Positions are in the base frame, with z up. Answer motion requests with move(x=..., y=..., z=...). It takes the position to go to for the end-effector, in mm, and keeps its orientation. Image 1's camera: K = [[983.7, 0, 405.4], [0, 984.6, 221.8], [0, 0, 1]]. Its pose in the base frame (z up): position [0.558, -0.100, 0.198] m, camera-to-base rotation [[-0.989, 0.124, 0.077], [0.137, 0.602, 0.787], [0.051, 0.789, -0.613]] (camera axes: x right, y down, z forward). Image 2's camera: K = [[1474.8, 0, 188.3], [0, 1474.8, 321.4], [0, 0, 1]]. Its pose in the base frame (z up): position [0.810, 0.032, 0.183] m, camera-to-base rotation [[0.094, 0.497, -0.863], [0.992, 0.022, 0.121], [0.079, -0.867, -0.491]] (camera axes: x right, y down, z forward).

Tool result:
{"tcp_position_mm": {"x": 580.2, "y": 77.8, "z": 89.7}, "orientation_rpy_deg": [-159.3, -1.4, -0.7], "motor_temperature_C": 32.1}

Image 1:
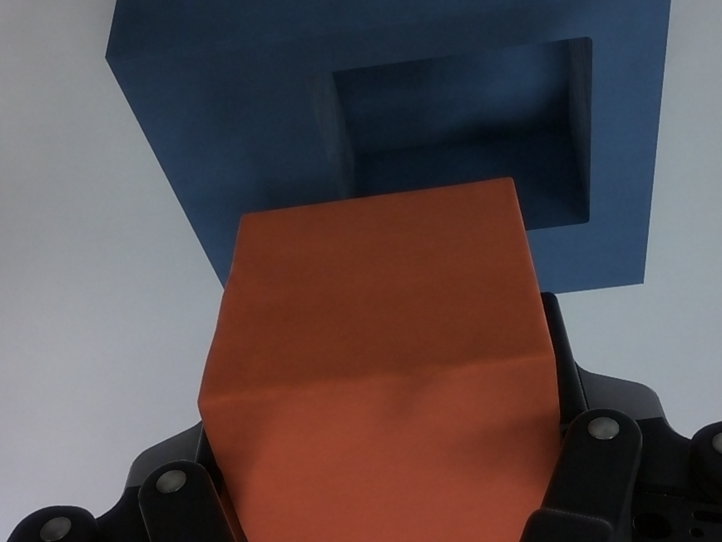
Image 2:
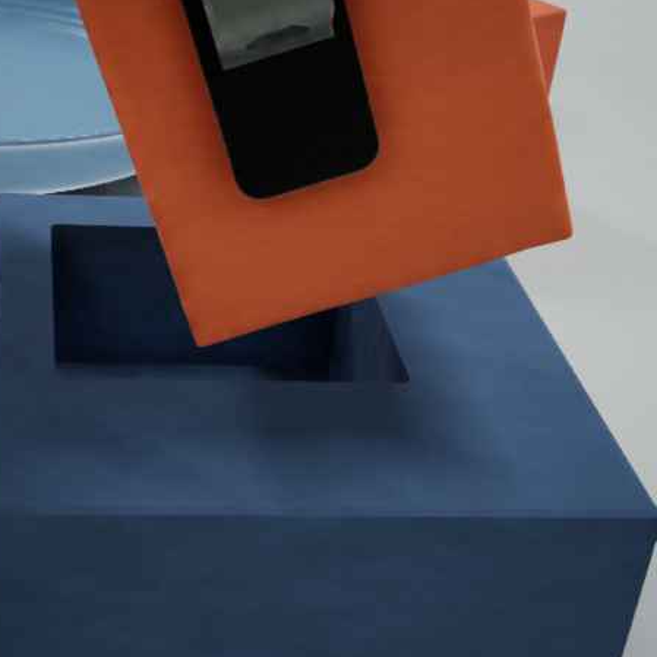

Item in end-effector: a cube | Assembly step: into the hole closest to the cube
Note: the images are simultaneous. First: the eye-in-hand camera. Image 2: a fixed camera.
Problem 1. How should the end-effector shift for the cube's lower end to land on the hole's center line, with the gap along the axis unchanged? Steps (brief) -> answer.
Now at {"x": 580.2, "y": 77.8, "z": 89.7}
Move by {"x": -18.9, "y": -19.3, "z": 0.0}
x: 580.2 - 18.9 = 561.3
y: 77.8 - 19.3 = 58.5
z: 89.7 + 0.0 = 89.7
Answer: move(x=561.3, y=58.5, z=89.7)
